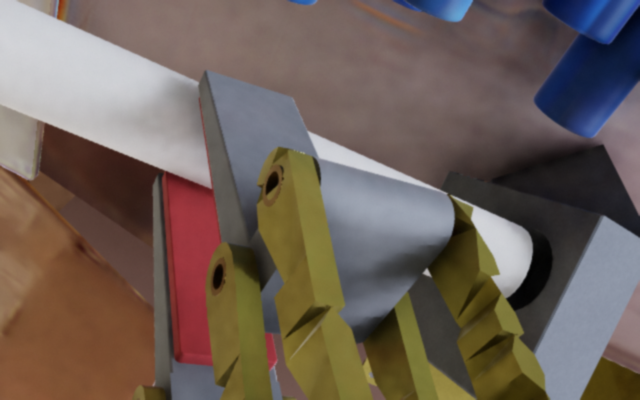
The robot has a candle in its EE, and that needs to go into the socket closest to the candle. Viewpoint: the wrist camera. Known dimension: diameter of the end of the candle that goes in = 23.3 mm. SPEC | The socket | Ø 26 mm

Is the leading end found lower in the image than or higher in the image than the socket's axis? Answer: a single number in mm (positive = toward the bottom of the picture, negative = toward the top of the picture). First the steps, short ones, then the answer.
Leading end at (507,264), socket at (514,268)
Gap along the axis ≈ 2.9 mm
Pushed straight in, it lands at (513,267)
Its miss has a component of 0.4 px toward the top of the picture
Scale that way ≈ 3.41 px/mm
Offset = 0.4 / 3.41 = 0.1 mm
=> -0.1
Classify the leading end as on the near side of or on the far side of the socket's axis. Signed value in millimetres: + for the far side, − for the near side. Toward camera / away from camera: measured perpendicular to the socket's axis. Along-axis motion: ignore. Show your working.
Leading end at (507,264), socket at (514,268)
Gap along the axis ≈ 2.9 mm
Pushed straight in, it lands at (513,267)
Its miss has a component of 1.4 px to the far side
Scale that way ≈ 2.5 px/mm
Offset = 1.4 / 2.5 = 0.6 mm
=> 0.6
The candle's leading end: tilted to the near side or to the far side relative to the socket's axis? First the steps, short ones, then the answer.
If it were straight, the candle would be seen about 46° from end-on
It's seen about 57° from end-on
Its back end leans 57 - 46 = 11° to the far side, so its leading end points to the near side
=> near side
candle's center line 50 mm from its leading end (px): (358,200)
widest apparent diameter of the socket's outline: 89 px
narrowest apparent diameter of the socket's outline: 65 px
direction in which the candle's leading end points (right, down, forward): [0.89, 0.37, 0.28]
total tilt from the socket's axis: 11°
